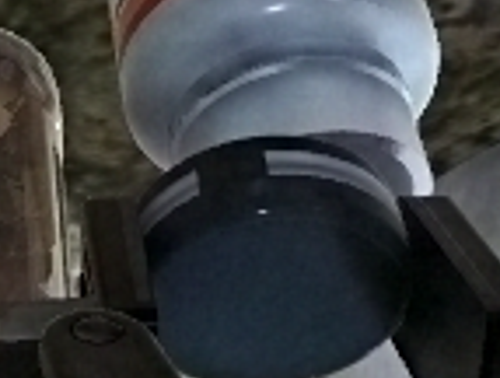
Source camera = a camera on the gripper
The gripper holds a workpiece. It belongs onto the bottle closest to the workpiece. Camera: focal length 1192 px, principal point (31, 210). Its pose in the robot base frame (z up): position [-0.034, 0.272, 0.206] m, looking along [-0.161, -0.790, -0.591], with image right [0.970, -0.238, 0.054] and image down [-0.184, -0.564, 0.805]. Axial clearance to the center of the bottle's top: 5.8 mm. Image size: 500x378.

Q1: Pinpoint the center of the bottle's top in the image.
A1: (308, 209)
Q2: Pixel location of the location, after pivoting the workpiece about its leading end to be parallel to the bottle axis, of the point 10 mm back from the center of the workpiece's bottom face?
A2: (271, 293)
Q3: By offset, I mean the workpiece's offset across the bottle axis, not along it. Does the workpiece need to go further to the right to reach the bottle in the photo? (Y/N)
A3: Y
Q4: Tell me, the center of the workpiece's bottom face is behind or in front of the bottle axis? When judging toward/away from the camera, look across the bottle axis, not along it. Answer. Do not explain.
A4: In front
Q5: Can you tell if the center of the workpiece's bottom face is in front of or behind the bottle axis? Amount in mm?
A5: 5 mm in front
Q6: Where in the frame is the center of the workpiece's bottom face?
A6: (259, 234)
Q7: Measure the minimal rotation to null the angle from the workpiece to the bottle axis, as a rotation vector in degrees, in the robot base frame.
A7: [9, 1, 0]
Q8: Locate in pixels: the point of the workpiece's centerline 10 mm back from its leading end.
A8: (269, 286)
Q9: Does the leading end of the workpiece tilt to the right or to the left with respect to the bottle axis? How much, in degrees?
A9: 0 deg
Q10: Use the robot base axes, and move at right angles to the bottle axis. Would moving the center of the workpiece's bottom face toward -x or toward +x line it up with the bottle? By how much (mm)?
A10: 8 mm +x
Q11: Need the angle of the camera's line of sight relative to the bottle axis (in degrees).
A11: 56
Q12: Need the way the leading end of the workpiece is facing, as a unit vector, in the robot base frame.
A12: [0.01, -0.17, -0.99]
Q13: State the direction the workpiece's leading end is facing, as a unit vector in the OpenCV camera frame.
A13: [0.00, -0.70, 0.71]
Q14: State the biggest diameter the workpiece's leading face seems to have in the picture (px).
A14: 274
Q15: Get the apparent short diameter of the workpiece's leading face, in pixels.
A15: 185
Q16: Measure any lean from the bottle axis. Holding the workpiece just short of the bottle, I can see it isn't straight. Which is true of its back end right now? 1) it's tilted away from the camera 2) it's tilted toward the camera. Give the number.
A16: 2
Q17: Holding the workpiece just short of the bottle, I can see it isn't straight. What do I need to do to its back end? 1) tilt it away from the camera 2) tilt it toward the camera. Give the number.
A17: 1
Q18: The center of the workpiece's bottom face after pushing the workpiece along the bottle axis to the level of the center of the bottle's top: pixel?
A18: (252, 202)
